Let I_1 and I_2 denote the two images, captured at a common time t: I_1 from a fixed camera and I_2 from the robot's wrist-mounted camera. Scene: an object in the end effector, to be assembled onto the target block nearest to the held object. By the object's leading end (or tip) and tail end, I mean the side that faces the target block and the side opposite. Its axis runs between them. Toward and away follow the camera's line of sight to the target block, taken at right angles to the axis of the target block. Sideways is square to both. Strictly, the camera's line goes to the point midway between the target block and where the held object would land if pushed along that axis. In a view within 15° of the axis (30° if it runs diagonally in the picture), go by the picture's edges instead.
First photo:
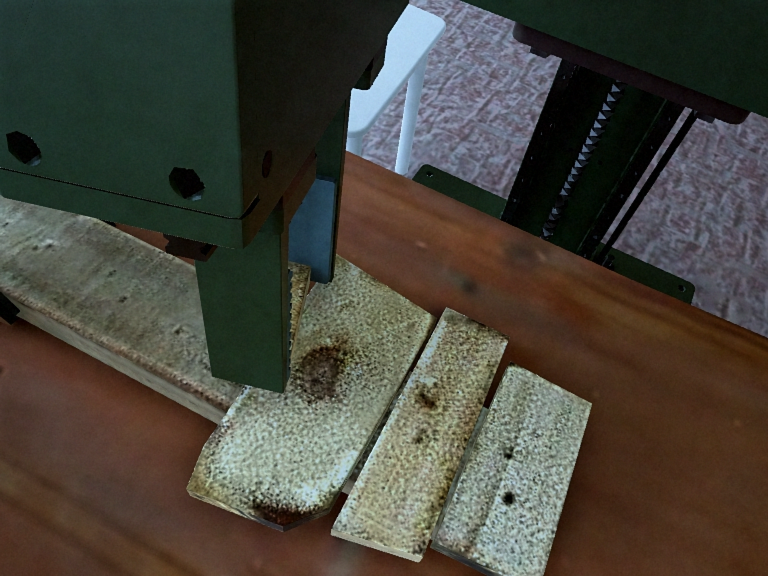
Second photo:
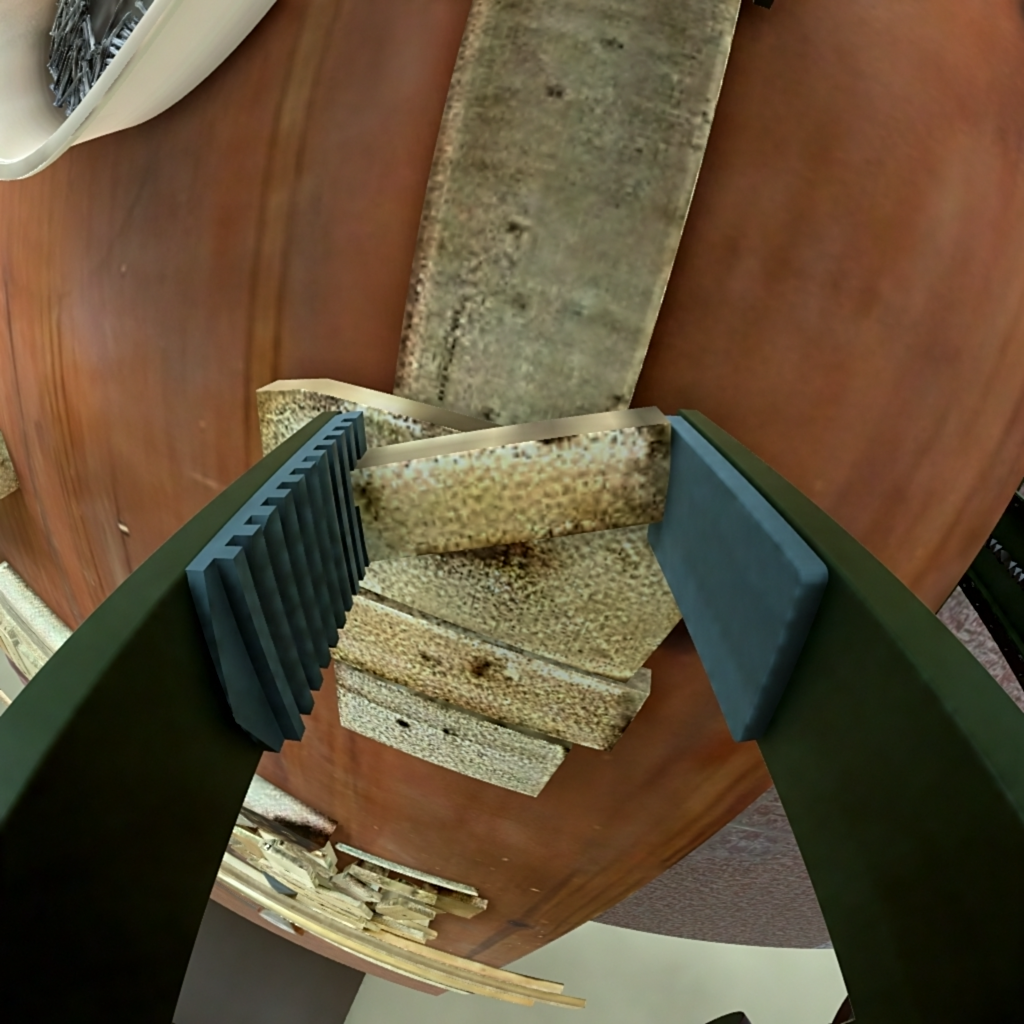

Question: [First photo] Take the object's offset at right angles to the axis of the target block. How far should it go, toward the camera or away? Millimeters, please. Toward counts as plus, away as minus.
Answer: +19.9 mm

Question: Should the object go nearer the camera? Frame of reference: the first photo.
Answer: Yes

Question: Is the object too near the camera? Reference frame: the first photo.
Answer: No

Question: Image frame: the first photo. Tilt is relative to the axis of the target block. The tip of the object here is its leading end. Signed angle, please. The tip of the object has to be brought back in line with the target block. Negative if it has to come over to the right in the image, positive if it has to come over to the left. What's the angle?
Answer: -4.4°

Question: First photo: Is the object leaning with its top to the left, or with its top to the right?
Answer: Top to the right

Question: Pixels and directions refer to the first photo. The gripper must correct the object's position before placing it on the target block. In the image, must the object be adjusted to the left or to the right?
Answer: To the right

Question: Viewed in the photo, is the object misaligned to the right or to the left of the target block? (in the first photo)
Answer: Left

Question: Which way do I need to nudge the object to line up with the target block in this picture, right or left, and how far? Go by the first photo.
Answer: Right, 14.9 mm

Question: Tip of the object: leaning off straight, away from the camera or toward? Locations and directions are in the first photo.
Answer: Toward
